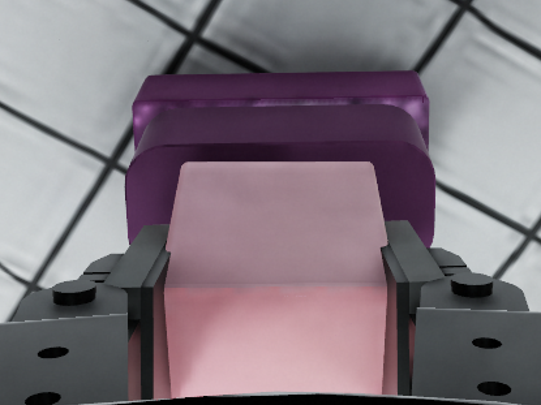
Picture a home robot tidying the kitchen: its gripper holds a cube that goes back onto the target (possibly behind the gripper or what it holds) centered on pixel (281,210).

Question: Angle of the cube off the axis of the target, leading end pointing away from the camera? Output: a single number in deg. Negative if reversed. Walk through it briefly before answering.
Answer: Leading end at [277, 236]
30 mm back along its center line: [277, 364]
If it were straight, that would be at [273, 341]
The difference has a component of 24.9 px away from the camera
At about 6.04 px/mm, that's 24.9 / 6.04 = 4.1 mm
Its back end leans asin(4.1 / 30) = 8° that way, so its leading end points towards the camera
Answer: -8

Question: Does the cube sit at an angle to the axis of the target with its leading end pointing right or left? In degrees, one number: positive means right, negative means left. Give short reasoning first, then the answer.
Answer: Leading end at [277, 236]
30 mm back along its center line: [277, 364]
If it were straight, that would be at [273, 341]
The difference has a component of 4.1 px right
At about 6.92 px/mm, that's 4.1 / 6.92 = 0.6 mm
Its back end leans asin(0.6 / 30) = 1° that way, so its leading end points left
Answer: -1

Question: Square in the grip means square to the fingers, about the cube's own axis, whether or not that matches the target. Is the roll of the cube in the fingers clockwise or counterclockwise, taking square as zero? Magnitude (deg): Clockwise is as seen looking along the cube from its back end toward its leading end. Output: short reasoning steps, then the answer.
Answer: Across its leading end, its midline runs from [184, 237] to [369, 236]
Square in the fingers, that would run from [184, 238] to [369, 235]
So it's rolled about 1° clockwise
Answer: Clockwise, 1°

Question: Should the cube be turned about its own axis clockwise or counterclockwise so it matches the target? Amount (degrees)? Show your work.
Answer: Across its leading end, its midline runs from [184, 237] to [369, 236]
Matched to the target, that would run from [184, 239] to [369, 234]
So it's rolled about 1° clockwise
Answer: Counterclockwise, 1°

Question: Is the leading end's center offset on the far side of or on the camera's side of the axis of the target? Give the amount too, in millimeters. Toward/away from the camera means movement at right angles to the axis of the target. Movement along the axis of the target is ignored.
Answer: Camera's side, 1.6 mm

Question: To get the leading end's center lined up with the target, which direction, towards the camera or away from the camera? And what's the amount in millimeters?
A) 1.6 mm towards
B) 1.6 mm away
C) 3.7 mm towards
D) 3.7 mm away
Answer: B

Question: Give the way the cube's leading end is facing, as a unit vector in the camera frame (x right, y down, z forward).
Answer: [-0.04, -0.37, 0.93]

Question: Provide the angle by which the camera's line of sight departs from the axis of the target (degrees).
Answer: 27°

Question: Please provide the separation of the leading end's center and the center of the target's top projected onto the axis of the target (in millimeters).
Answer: 12.9 mm

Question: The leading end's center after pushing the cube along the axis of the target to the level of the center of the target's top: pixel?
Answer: [278, 203]

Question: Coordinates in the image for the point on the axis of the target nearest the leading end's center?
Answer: [280, 244]
